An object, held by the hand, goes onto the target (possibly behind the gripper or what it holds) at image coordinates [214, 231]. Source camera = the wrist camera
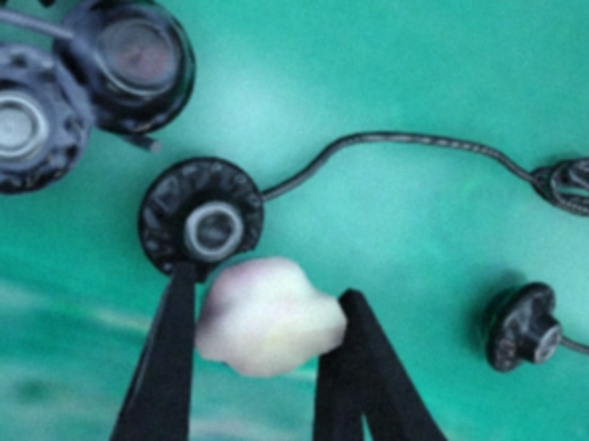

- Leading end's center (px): [255, 303]
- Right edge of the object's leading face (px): [310, 299]
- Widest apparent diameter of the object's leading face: 113 px
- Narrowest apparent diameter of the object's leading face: 101 px
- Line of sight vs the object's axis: 28 degrees
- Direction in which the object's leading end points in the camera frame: [-0.17, -0.24, 0.96]
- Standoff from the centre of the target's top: 46.4 mm
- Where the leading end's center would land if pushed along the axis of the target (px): [198, 241]
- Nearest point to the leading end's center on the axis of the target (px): [276, 290]
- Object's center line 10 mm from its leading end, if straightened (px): [272, 321]
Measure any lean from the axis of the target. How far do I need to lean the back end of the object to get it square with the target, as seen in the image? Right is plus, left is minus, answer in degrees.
12°
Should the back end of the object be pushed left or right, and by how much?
Right, 12°
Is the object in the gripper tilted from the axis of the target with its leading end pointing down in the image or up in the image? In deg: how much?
3 degrees up
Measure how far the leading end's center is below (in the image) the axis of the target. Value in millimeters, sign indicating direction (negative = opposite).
+2.3
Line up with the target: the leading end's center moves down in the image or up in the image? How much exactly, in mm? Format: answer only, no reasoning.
2.3 mm up
